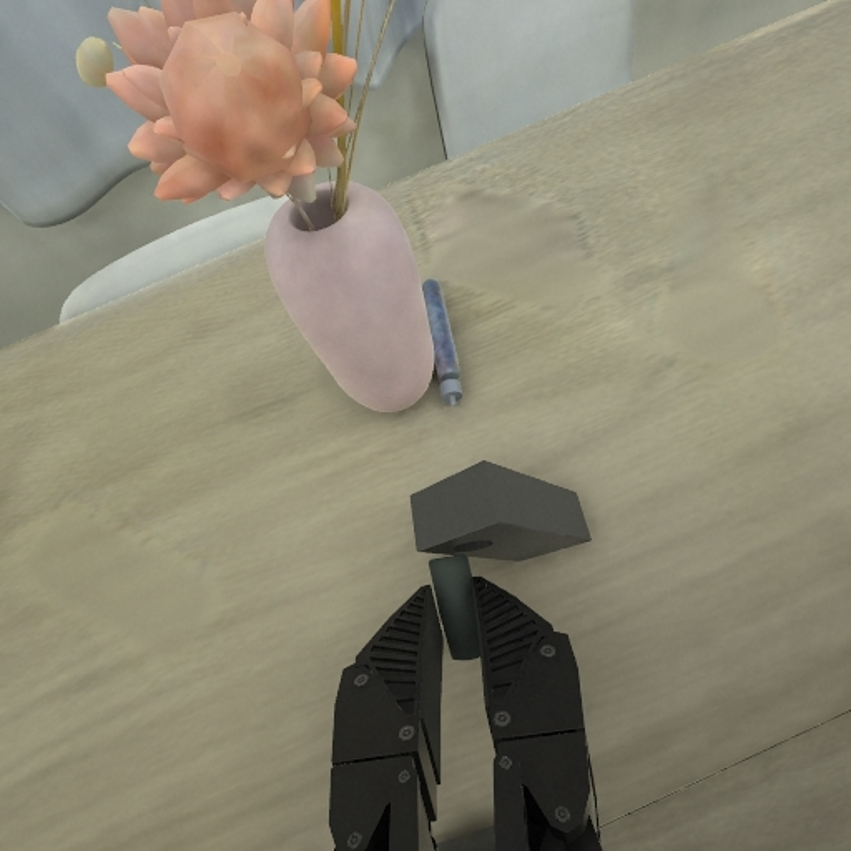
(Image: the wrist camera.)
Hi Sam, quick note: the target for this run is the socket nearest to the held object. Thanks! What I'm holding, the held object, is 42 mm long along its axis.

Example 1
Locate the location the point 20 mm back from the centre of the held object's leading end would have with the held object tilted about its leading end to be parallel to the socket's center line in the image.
[454, 603]

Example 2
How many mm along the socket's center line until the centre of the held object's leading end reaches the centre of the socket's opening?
3.2 mm

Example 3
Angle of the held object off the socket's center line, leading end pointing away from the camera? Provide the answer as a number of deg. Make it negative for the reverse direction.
-11.2

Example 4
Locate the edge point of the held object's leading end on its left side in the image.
[427, 560]

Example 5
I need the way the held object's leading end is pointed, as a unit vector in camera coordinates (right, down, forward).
[-0.17, -0.94, 0.30]

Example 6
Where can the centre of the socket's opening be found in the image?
[472, 546]

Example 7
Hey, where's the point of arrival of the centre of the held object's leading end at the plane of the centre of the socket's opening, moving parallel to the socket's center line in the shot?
[446, 549]

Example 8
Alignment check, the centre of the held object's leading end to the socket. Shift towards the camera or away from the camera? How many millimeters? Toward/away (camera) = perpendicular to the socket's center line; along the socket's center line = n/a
Unclear from this view: somewhere between 2.0 mm towards and 13.0 mm away. A closer look or another angle would help.

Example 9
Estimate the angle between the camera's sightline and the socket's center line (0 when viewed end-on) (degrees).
77.9

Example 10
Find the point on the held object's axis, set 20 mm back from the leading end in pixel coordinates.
[455, 603]

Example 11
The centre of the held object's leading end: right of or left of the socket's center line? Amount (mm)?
12.0 mm left

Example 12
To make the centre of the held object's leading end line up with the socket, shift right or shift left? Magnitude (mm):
12.0 mm right

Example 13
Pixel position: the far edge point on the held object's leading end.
[447, 556]

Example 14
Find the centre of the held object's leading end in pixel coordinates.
[447, 556]
